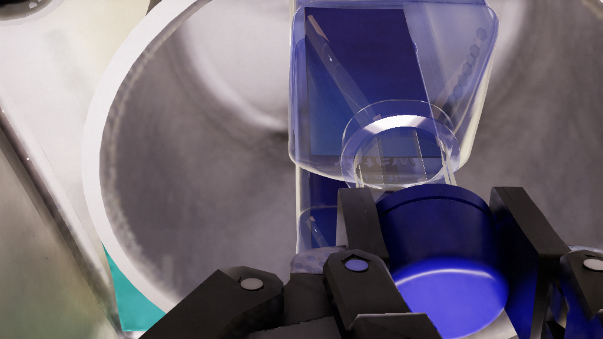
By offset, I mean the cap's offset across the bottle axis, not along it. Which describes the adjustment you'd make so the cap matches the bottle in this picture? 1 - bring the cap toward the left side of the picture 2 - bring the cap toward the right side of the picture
1
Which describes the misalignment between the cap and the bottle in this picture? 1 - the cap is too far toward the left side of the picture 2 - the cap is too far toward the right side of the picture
2
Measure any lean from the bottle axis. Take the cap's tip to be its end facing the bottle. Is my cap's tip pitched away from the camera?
No.
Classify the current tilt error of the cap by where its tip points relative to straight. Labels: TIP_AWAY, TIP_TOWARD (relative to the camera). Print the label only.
TIP_TOWARD
